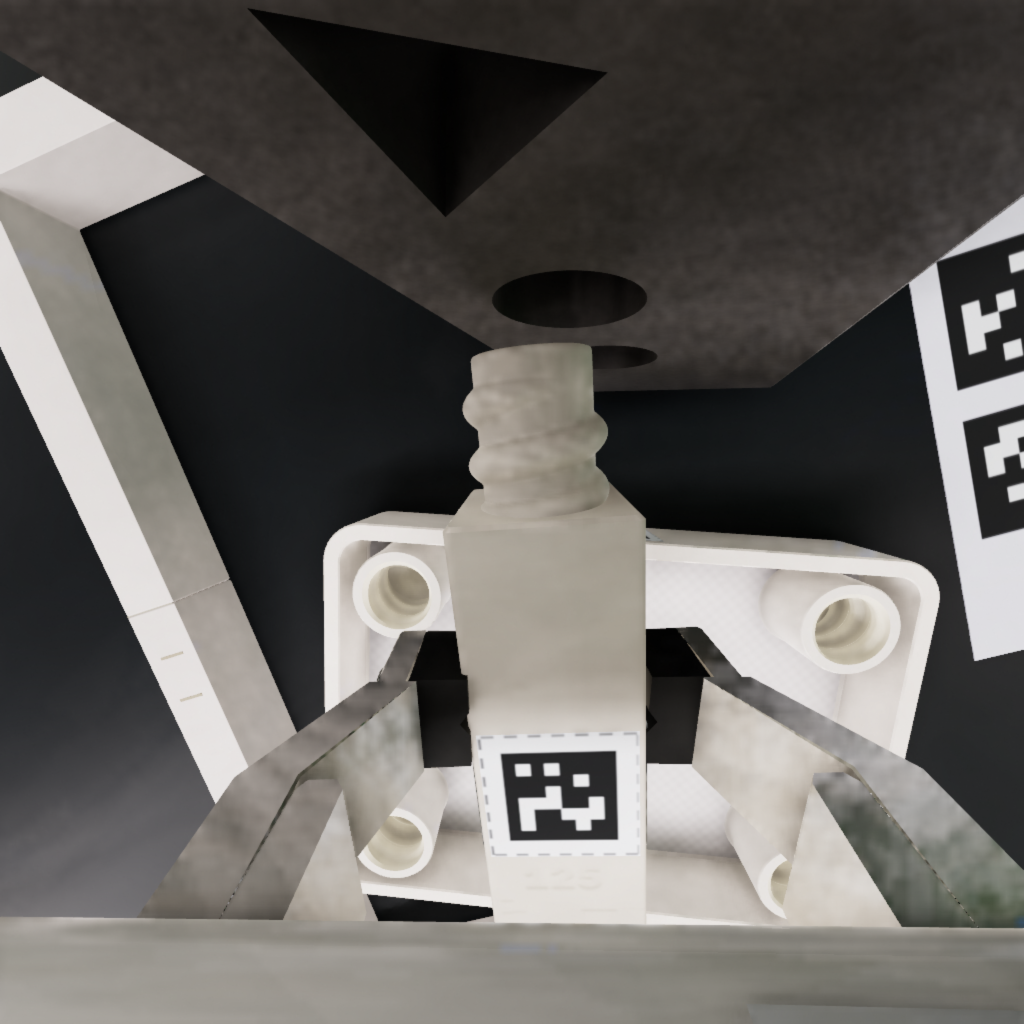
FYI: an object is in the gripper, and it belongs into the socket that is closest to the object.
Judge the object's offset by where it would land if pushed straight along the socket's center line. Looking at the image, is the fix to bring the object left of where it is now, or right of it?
The fix is to bring it right.
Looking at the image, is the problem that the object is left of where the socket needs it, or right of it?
It's left of it.
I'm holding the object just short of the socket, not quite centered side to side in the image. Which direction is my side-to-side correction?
Rightward.
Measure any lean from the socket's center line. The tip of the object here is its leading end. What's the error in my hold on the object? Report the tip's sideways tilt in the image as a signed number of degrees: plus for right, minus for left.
-6°
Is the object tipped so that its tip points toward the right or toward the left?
Its tip points toward the left.
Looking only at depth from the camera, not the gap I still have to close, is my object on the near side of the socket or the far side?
It's on the near side.
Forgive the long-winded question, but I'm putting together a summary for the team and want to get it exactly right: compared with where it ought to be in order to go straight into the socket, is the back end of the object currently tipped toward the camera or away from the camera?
Away
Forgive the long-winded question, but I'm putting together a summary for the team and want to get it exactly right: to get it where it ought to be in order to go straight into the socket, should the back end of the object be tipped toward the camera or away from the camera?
Toward
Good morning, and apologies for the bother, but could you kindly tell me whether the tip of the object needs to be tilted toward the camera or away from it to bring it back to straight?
Away
